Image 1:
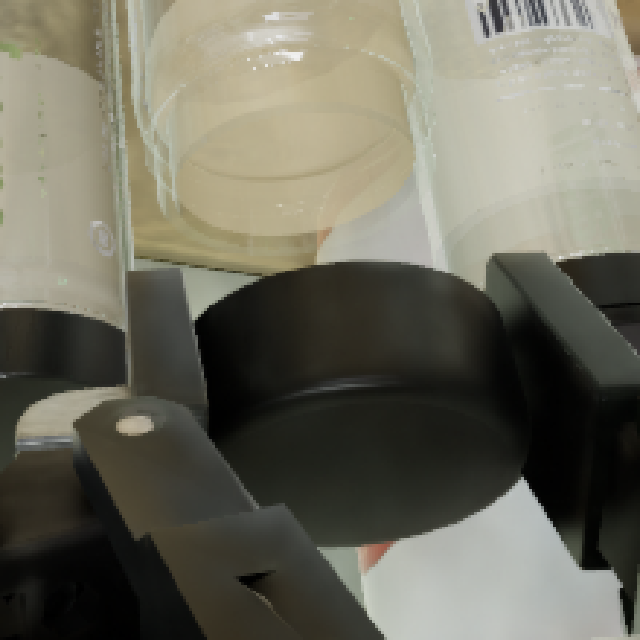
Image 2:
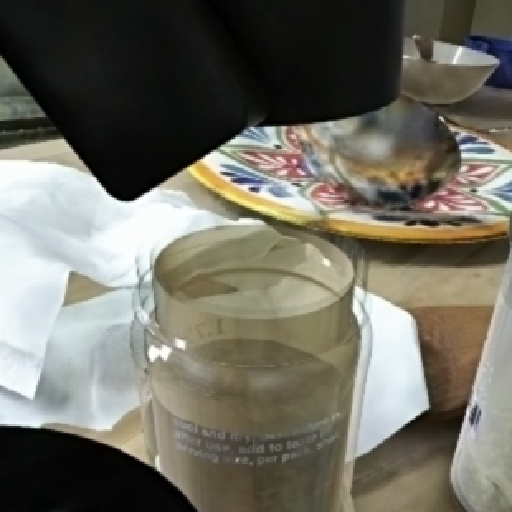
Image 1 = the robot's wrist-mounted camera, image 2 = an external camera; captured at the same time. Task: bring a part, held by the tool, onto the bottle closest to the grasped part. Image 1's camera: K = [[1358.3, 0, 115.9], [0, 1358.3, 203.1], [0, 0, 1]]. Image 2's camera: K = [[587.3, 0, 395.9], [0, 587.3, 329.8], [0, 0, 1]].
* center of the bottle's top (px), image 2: (257, 254)
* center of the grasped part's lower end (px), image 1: (337, 355)
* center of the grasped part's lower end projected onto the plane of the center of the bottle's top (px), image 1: (309, 182)
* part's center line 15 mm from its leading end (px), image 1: (354, 464)
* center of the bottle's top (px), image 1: (296, 185)
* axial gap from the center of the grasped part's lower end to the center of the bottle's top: 25.7 mm
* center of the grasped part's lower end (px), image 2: (259, 89)
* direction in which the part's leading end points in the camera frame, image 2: [-0.03, 0.83, 0.56]

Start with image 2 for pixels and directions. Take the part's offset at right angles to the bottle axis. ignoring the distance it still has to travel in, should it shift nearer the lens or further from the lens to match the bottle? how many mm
nearer the lens, 1.9 mm

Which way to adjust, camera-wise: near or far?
Near.
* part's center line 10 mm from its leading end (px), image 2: (252, 10)
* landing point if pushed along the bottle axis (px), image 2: (258, 249)

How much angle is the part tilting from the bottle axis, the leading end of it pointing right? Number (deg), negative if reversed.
+6

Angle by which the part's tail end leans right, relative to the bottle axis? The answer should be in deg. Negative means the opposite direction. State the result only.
-6
